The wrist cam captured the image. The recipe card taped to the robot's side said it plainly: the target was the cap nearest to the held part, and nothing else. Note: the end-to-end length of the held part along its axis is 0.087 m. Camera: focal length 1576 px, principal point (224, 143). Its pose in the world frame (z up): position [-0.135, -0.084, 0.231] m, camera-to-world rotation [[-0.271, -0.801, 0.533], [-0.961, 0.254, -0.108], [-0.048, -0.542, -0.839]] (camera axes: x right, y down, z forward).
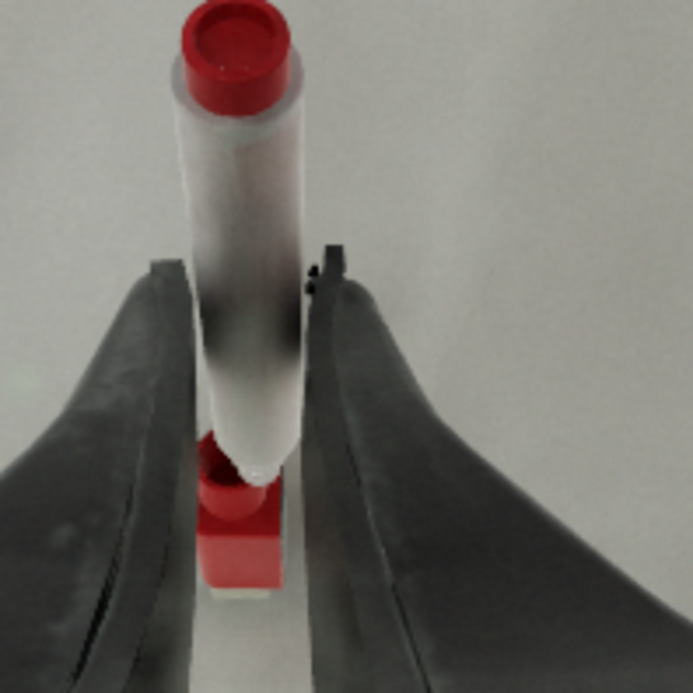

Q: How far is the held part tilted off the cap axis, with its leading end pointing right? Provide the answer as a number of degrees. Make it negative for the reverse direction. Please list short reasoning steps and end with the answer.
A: Leading end at (259, 477)
50 mm back along its center line: (248, 279)
If it were straight, that would be at (243, 270)
The difference has a component of 4.6 px right
At about 11.38 px/mm, that's 4.6 / 11.38 = 0.4 mm
Its upper end leans asin(0.4 / 50) = 0° that way
So: 0

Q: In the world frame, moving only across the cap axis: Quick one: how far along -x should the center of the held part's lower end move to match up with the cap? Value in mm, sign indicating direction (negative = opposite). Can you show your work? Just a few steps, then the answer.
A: Move right ≈ -3.5 mm, along [-0.18, -0.98, 0.00]
Move farther from the camera ≈ 9.1 mm, along [0.98, -0.18, 0.00]
x: -3.5 × -0.18 + 9.1 × 0.98 = 9.5 mm
So: -9.5

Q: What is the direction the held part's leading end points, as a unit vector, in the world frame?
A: [0.02, 0.00, -1.00]

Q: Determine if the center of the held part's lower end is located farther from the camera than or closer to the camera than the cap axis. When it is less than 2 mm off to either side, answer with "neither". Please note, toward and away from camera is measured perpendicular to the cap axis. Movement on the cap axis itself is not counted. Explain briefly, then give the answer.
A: Leading end at (259, 477), cap at (228, 457)
Gap along the axis ≈ 16.0 mm
Pushed straight in, it lands at (263, 524)
Its miss has a component of 70.2 px closer to the camera
Scale that way ≈ 7.69 px/mm
Offset = 70.2 / 7.69 = 9.1 mm
So: closer

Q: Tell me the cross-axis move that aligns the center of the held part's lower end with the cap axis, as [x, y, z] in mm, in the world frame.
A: [9.6, 1.7, 0.0]

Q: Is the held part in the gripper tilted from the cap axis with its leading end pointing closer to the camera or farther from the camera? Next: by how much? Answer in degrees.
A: 1° farther

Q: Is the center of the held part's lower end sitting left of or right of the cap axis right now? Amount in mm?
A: 3.5 mm right

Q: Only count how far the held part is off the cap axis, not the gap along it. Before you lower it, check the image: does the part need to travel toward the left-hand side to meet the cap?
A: Yes

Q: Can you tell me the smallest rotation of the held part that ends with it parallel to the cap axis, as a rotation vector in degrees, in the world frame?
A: [0, 1, 0]

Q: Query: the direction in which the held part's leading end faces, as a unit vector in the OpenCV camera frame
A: [0.04, 0.53, 0.85]

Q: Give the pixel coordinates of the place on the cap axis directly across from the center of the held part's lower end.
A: (222, 406)

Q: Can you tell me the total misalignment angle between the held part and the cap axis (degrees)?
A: 1
